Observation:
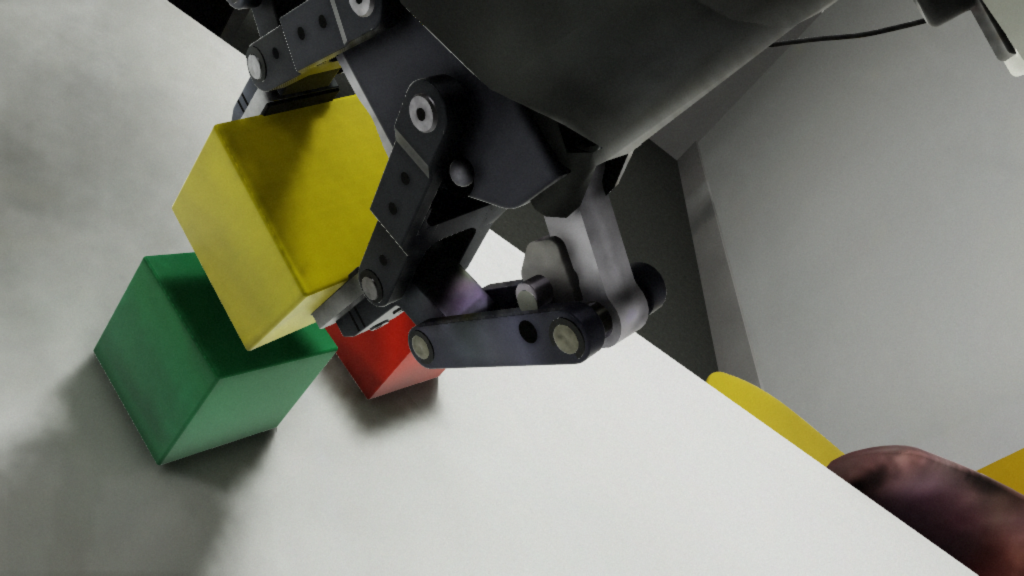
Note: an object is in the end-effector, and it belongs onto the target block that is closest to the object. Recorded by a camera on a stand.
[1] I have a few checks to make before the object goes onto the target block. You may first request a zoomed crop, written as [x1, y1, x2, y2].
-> [90, 80, 460, 450]
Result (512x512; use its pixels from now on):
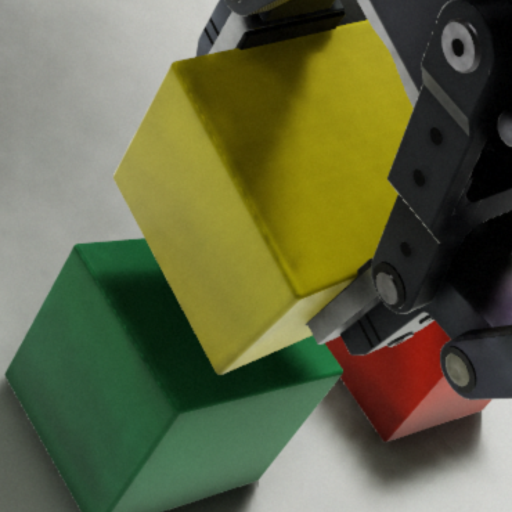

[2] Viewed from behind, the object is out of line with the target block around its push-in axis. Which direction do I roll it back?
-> Clockwise

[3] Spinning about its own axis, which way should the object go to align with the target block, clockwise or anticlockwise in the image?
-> It should go clockwise.
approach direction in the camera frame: [-0.59, 0.65, 0.48]

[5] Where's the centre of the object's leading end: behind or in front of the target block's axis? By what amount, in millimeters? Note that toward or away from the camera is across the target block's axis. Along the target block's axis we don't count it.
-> behind, 0.3 mm

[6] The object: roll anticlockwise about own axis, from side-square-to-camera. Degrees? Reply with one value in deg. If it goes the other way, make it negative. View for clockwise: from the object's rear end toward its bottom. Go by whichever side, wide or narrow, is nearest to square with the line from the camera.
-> -26.3
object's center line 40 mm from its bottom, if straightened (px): (348, 113)
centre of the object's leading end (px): (263, 240)
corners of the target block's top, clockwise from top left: (72, 241), (248, 227), (347, 372), (177, 413)
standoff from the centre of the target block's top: 24.6 mm
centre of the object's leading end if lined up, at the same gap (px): (263, 241)

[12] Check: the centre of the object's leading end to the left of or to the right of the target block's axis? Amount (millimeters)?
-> right, 0.1 mm
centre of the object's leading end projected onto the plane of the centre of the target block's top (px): (217, 309)
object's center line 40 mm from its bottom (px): (329, 165)

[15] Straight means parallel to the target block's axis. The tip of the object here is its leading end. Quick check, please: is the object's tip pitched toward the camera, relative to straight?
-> No

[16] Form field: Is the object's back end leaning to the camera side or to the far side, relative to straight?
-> The back end leans 23.7° to the camera side.
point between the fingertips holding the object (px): (290, 211)
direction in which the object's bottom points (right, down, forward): [-0.56, 0.35, 0.76]

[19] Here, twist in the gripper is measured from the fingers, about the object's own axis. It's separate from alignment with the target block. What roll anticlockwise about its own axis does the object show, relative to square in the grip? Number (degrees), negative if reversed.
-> 0.2
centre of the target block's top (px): (217, 310)
